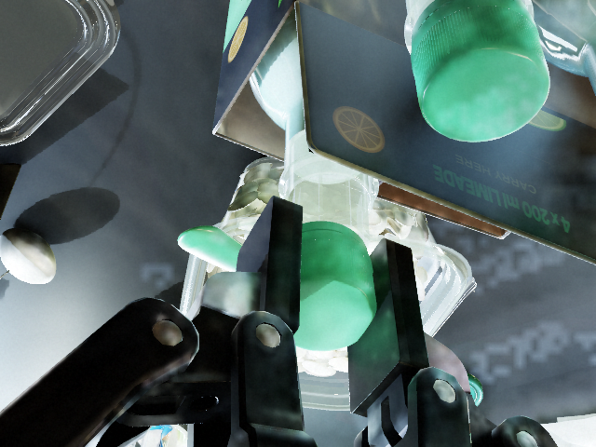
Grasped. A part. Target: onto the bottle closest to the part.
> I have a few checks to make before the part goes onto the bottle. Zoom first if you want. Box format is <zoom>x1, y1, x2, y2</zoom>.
<zoom>240, 200, 410, 370</zoom>
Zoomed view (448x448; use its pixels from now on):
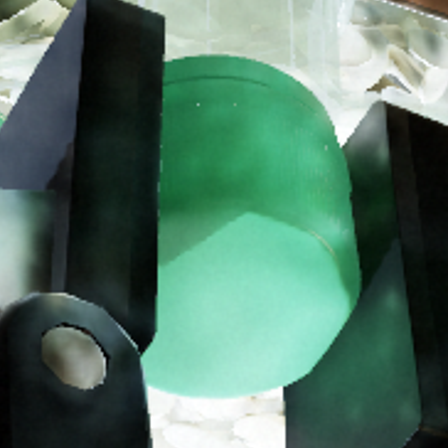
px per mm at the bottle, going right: 10.6
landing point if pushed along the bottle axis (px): (207, 126)
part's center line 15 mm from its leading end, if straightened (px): (209, 295)
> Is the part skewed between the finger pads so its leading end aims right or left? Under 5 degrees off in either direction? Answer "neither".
neither
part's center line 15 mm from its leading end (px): (215, 268)
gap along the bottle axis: 0.38 cm
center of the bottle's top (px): (236, 124)
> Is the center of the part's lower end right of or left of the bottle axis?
left
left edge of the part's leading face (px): (76, 163)
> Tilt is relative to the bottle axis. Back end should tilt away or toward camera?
away
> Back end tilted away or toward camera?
toward
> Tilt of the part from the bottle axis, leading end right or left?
left
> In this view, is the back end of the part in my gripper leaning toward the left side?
No
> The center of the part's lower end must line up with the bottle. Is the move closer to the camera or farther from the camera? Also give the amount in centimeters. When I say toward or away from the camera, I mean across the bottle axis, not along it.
closer, 0.02 cm
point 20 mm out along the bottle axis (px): (240, 306)
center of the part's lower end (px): (208, 158)
